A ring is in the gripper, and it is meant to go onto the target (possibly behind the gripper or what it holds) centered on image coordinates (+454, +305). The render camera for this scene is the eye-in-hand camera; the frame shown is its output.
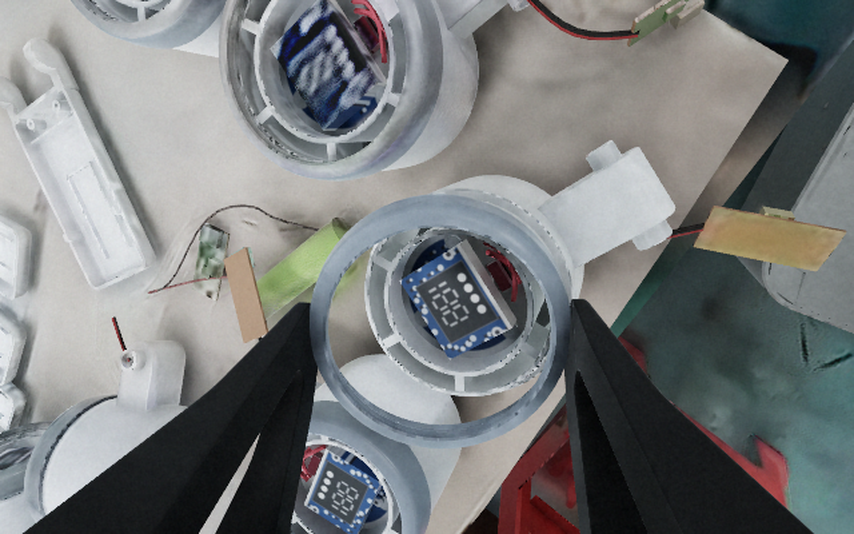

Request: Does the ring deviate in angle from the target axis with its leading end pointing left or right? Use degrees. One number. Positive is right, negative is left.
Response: -16
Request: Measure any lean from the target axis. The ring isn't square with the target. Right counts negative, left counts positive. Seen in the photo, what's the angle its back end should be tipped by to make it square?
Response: 16°
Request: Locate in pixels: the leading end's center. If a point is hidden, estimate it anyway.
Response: [439, 319]
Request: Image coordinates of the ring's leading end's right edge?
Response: [567, 321]
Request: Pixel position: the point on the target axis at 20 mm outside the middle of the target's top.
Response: [428, 333]
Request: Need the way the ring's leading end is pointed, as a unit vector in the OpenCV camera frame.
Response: [0.06, -0.28, 0.96]
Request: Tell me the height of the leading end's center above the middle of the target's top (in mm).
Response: 10.8
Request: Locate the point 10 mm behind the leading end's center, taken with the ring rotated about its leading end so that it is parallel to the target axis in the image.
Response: [425, 334]
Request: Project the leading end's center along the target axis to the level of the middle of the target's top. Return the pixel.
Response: [453, 305]
